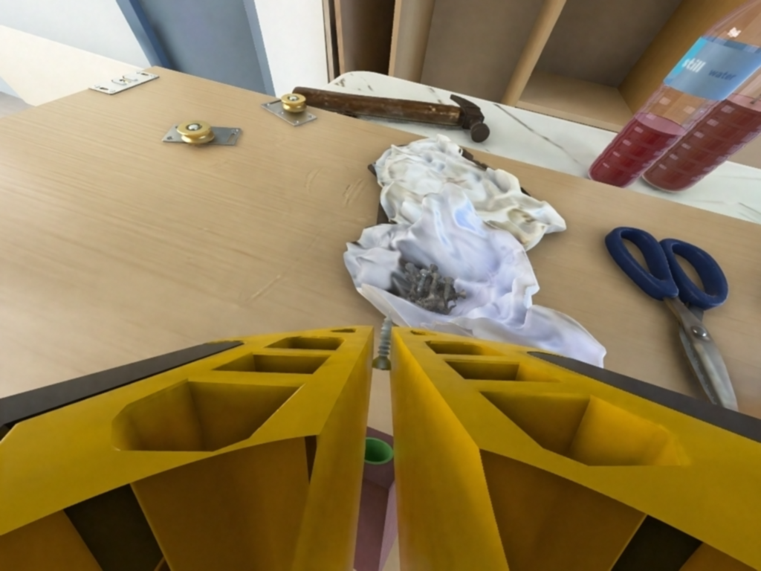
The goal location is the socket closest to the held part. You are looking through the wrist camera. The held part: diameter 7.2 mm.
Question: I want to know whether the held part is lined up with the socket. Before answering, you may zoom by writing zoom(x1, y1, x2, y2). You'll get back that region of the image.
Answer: zoom(180, 230, 500, 550)
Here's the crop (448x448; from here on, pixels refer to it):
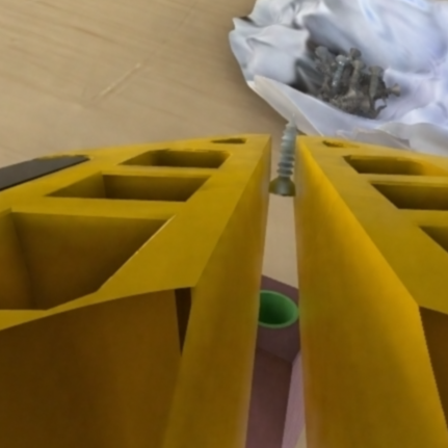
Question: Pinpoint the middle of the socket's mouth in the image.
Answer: [269, 307]
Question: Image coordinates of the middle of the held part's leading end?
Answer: [281, 194]
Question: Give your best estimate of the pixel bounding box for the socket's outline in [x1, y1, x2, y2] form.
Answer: [243, 292, 294, 324]
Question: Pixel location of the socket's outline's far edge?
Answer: [271, 293]
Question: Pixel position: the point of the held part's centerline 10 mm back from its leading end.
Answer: [288, 145]
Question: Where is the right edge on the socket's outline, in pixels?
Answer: [294, 312]
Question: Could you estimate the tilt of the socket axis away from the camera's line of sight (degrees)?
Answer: 60
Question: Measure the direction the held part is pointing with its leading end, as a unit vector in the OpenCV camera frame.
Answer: [-0.15, 0.99, -0.08]
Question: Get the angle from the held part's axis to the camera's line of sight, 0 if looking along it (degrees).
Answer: 75
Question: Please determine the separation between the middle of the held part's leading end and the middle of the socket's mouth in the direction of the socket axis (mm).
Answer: 24.9
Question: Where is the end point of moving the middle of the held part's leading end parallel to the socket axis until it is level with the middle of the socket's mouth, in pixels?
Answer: [263, 321]
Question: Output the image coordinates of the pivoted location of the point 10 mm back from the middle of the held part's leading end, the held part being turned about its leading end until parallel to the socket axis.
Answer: [288, 145]
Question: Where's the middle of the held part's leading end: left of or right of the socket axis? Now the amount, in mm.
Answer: 0.8 mm left
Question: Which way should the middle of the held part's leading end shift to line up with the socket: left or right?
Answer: Right
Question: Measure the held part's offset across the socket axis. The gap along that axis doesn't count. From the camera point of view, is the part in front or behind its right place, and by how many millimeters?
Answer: In front, 5.0 mm
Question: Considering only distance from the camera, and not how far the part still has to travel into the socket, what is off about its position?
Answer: It is too close to the camera
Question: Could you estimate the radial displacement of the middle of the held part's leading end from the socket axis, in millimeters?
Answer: 5.0
